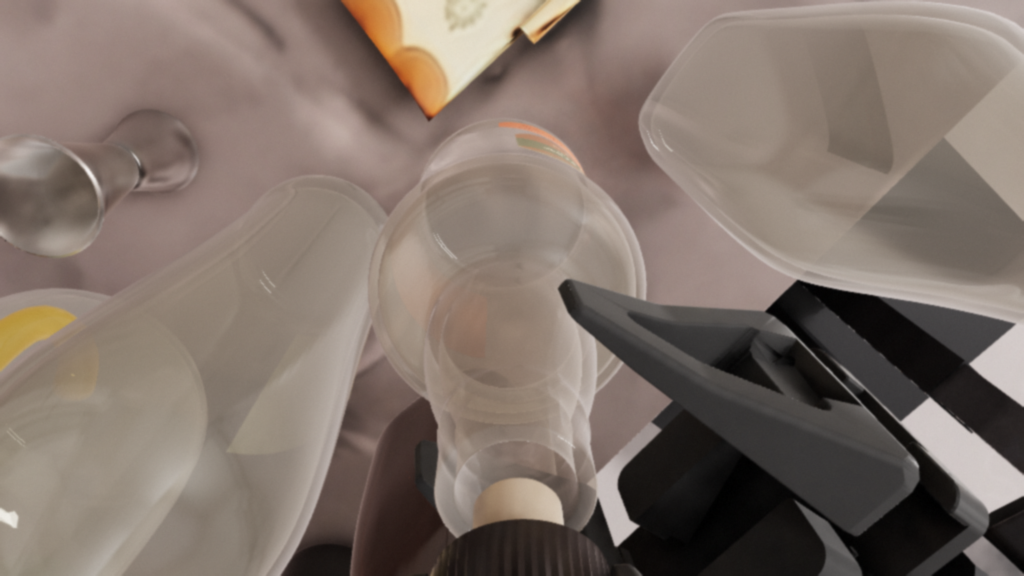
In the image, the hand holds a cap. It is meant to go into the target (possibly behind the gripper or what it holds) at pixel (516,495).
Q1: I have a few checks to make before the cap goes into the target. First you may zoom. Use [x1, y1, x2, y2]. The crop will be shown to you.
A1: [360, 306, 630, 576]
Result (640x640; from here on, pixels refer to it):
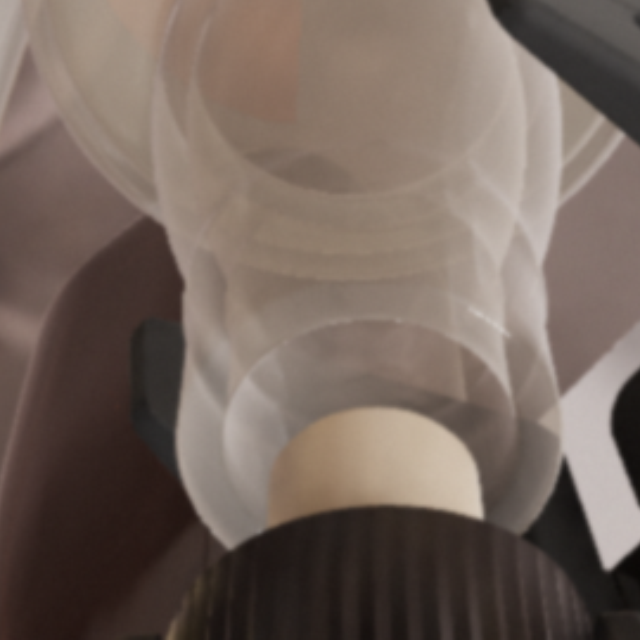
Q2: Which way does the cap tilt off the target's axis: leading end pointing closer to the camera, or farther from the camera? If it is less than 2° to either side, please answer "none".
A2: Closer
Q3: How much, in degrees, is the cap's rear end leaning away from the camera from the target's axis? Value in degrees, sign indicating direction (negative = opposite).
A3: 8
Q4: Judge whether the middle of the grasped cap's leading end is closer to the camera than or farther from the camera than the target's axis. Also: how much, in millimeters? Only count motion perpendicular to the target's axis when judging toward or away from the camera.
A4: 1.6 mm closer
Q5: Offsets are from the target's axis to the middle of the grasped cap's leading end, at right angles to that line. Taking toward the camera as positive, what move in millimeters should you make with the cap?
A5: -1.6 mm
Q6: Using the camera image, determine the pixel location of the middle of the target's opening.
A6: (370, 450)
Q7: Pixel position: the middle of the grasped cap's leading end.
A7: (373, 477)
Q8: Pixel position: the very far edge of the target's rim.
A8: (376, 568)
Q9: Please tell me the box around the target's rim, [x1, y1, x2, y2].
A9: [222, 324, 518, 568]
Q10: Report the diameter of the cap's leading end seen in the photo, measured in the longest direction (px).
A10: 209
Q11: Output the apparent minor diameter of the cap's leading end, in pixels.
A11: 149
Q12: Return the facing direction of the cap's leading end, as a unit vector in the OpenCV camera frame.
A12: [-0.03, -0.48, 0.87]
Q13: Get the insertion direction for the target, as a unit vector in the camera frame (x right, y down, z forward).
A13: [-0.02, -0.37, 0.93]
